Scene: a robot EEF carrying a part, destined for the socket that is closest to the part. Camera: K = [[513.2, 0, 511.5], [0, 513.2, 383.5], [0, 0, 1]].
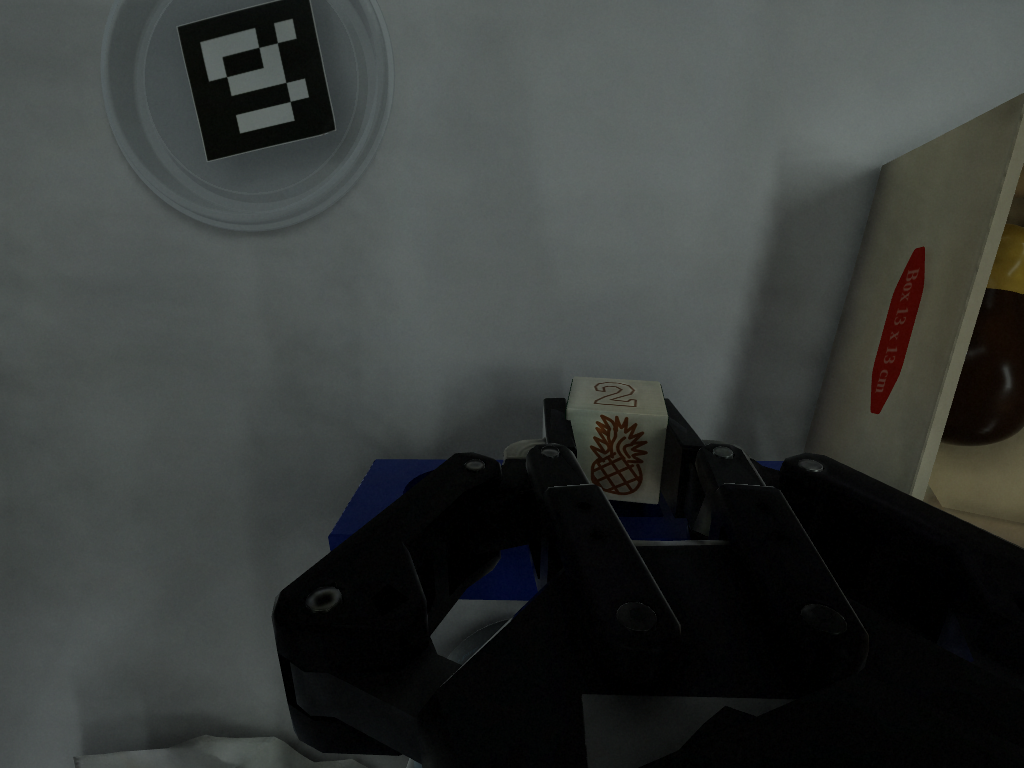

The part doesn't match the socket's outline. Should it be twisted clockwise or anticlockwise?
anticlockwise
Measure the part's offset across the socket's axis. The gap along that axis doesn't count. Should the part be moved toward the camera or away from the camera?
away from the camera
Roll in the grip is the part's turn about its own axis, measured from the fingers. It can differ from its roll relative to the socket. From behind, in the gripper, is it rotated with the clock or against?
with
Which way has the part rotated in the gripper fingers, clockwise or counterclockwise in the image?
Clockwise
